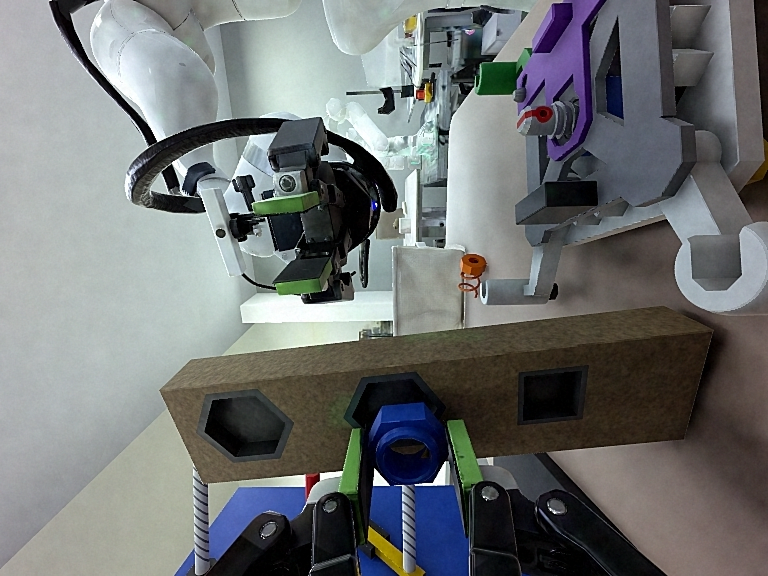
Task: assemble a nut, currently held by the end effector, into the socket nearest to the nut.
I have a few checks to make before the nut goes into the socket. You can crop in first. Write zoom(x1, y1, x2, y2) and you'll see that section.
zoom(340, 320, 520, 500)
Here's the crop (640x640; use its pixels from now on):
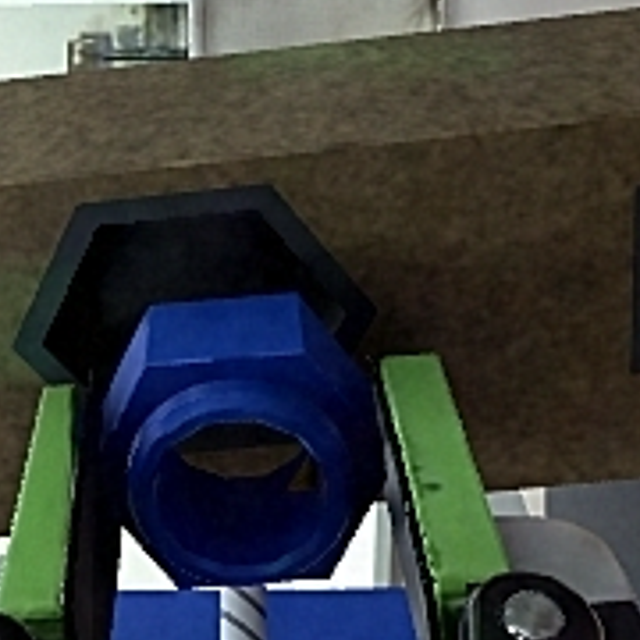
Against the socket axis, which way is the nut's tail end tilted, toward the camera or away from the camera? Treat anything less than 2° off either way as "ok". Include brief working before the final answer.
Leading end at (236, 407)
10 mm back along its center line: (239, 462)
If it were straight, that would be at (241, 470)
The difference has a component of 6.9 px toward the camera
At about 5.93 px/mm, that's 6.9 / 5.93 = 1.2 mm
Its tail end leans asin(1.2 / 10) = 7° that way, so its leading end points away from the camera
Answer: Toward
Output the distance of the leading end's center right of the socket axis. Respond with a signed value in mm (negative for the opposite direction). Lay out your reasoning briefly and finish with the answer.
Leading end at (236, 407), socket at (193, 329)
Gap along the axis ≈ 12.0 mm
Pushed straight in, it lands at (231, 342)
Its miss has a component of 37.3 px right
Scale that way ≈ 6.88 px/mm
Offset = 37.3 / 6.88 = 5.4 mm
Answer: +5.4
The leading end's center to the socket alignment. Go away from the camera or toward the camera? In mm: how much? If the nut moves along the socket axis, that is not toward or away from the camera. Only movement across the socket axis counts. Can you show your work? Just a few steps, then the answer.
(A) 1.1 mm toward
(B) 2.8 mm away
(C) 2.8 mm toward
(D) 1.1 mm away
Leading end at (236, 407), socket at (193, 329)
Gap along the axis ≈ 12.0 mm
Pushed straight in, it lands at (231, 342)
Its miss has a component of 15.2 px away from the camera
Scale that way ≈ 5.46 px/mm
Offset = 15.2 / 5.46 = 2.8 mm
Answer: C
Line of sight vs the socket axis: 42°
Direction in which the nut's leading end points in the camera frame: [0.04, -0.24, 0.97]
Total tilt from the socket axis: 7°
